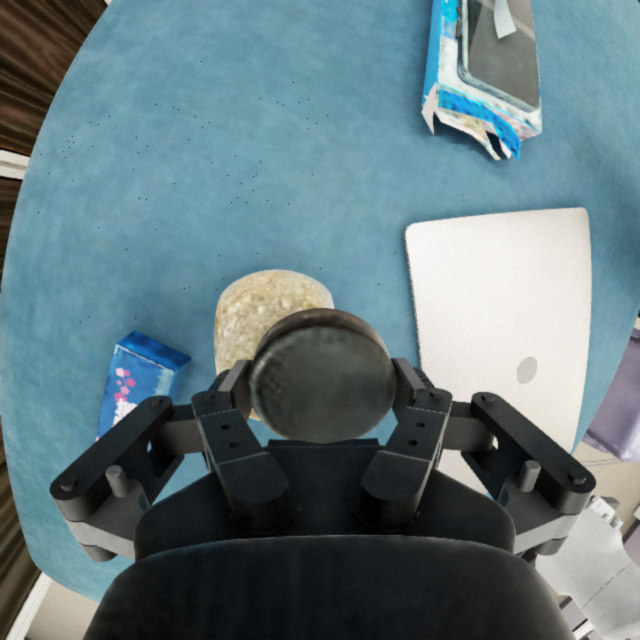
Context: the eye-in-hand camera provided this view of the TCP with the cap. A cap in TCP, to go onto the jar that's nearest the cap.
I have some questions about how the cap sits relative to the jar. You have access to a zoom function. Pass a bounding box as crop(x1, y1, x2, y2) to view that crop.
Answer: crop(160, 220, 510, 570)
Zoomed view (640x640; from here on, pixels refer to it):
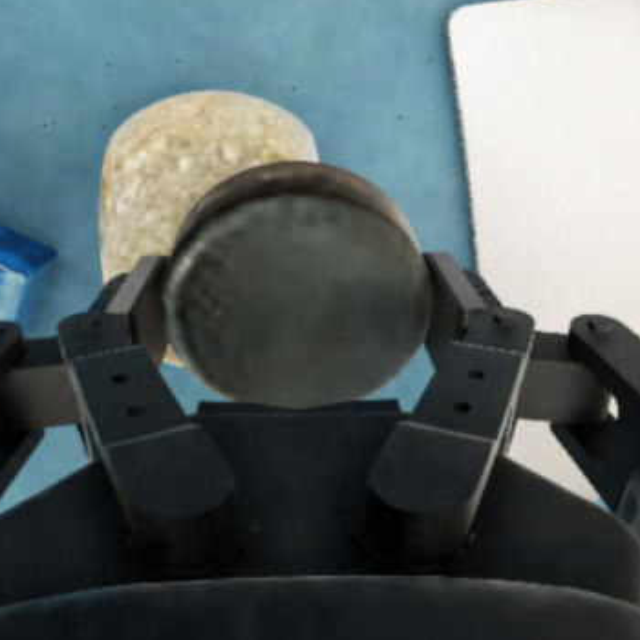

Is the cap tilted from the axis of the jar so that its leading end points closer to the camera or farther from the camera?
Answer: Closer

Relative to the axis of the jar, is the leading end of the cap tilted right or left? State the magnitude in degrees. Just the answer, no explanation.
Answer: Right, 7 degrees

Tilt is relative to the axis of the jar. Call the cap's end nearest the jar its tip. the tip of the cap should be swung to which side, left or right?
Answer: left

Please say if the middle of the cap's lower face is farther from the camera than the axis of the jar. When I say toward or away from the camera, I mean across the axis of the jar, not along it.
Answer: No

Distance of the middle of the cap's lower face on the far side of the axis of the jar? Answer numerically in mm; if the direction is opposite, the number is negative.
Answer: -4

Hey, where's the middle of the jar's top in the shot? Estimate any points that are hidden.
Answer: (210, 287)

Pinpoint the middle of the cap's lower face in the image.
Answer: (295, 276)

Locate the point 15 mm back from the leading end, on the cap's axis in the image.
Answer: (295, 309)

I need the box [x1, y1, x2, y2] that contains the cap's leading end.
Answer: [171, 160, 419, 370]

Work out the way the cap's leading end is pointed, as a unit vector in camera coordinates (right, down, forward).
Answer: [0.00, -0.40, 0.92]

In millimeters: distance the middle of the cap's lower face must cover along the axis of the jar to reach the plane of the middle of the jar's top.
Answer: 10 mm

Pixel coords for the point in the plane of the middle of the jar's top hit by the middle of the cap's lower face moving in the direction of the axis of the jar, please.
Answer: (291, 263)

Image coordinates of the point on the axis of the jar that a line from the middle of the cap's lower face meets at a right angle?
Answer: (210, 301)

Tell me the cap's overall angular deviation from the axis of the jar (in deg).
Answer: 12 degrees
